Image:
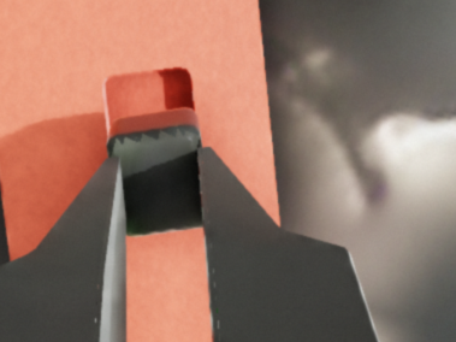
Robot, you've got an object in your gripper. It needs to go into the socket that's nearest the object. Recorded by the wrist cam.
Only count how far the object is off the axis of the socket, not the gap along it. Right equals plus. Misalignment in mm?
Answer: 1.6 mm
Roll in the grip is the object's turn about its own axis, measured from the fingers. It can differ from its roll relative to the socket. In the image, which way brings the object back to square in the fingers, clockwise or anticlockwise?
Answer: clockwise
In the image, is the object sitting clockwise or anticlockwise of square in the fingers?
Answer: anticlockwise
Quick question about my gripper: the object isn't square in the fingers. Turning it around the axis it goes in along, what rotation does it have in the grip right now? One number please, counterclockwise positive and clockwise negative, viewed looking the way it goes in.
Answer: 4°
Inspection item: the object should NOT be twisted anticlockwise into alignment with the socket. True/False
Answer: True
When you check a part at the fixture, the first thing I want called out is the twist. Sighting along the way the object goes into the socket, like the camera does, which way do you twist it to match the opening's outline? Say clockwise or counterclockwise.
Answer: clockwise
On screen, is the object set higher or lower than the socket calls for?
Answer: lower
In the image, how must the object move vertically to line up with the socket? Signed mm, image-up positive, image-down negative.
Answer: +3.6 mm
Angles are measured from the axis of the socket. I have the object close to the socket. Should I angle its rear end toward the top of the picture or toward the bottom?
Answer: Top
